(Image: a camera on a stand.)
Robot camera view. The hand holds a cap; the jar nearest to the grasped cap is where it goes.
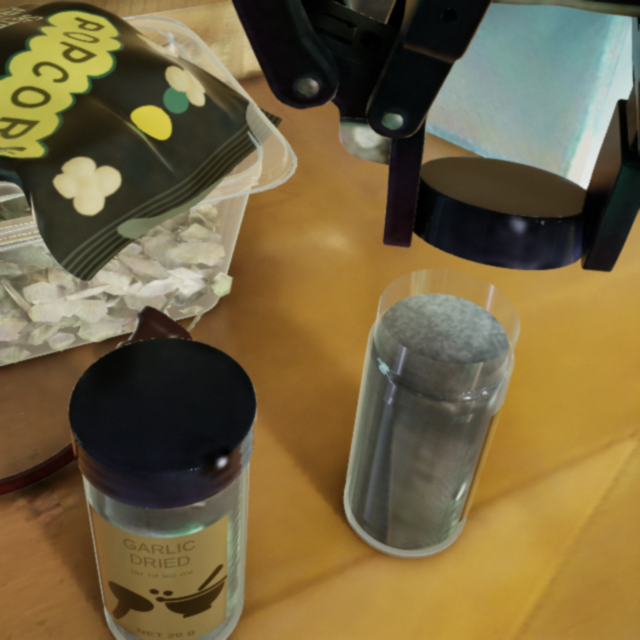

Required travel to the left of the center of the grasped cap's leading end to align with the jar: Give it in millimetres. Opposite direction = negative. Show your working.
Bottom at (494, 233), jar at (444, 335)
Gap along the axis ≈ 37.8 mm
Pushed straight on, it lands at (466, 341)
Its miss has a component of 23.2 px to the right
Scale that way ≈ 3.59 px/mm
Offset = 23.2 / 3.59 = 6.5 mm
=> 6.5
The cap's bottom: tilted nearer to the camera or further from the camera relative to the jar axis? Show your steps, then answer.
If it were straight, the cap would be seen about 55° from end-on
It's seen about 70° from end-on
Its upper end leans 70 - 55 = 15° further from the camera, so its bottom points nearer to the camera
=> nearer
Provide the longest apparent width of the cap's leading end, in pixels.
179 px
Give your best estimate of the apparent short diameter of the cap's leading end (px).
61 px
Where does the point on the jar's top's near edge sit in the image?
(432, 380)
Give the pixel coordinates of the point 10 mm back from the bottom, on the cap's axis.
(502, 195)
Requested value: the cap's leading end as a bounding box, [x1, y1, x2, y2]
[407, 201, 582, 270]
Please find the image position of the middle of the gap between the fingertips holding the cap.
(494, 232)
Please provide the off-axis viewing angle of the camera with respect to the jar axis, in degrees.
48°
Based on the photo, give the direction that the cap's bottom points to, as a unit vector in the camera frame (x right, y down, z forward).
[-0.12, 0.88, 0.46]
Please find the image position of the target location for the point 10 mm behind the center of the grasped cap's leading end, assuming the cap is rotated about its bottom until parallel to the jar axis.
(502, 200)
